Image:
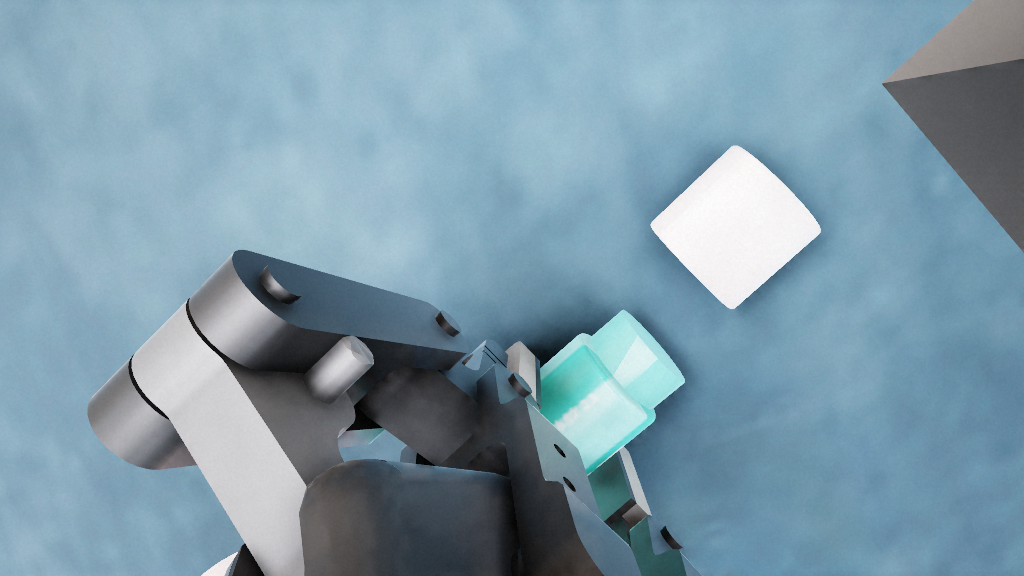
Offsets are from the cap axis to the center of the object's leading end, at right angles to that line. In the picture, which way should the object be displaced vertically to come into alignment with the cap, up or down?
Up
